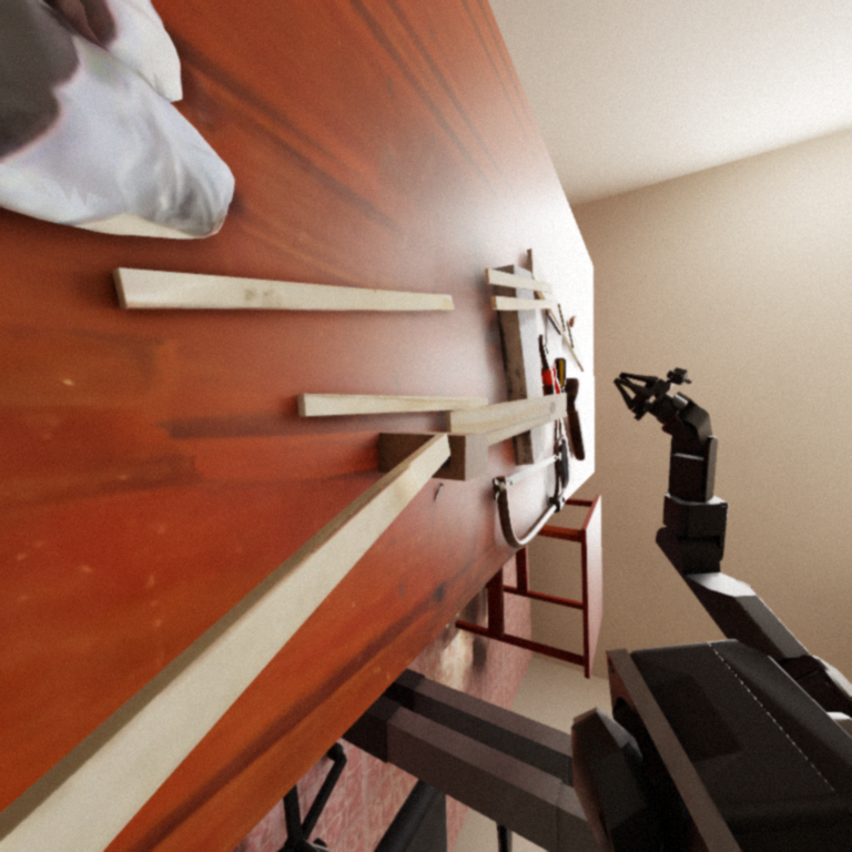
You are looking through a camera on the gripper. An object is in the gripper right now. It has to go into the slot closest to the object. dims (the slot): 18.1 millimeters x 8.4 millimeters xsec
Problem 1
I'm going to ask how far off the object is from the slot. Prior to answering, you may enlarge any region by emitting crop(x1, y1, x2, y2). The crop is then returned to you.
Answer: crop(390, 390, 510, 510)
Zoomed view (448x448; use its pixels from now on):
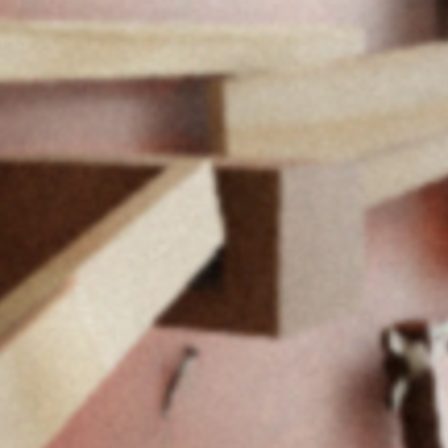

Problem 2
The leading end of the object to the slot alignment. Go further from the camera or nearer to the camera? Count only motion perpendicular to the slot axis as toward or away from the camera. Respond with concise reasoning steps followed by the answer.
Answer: Leading end at (202, 199), slot at (204, 245)
Gap along the axis ≈ 15.0 mm
Pushed straight in, it lands at (239, 194)
Its miss has a component of 42.9 px nearer to the camera
Scale that way ≈ 4.62 px/mm
Offset = 42.9 / 4.62 = 9.3 mm
=> Further

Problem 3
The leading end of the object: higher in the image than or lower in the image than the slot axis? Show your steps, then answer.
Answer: Leading end at (202, 199), slot at (204, 245)
Gap along the axis ≈ 15.0 mm
Pushed straight in, it lands at (239, 194)
Its miss has a component of 44.6 px toward the top of the picture
Scale that way ≈ 5.22 px/mm
Offset = 44.6 / 5.22 = 8.5 mm
=> Higher

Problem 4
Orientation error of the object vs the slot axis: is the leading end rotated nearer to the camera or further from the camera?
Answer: Further

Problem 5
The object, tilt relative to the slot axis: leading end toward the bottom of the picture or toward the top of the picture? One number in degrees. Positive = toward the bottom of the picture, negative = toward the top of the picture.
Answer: -16

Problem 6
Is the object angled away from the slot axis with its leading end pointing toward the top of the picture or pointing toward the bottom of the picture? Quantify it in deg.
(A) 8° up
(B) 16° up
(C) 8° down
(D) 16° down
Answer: B
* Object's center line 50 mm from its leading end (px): (94, 306)
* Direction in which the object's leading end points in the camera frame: [0.37, -0.28, 0.89]
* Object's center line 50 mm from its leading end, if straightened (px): (47, 218)
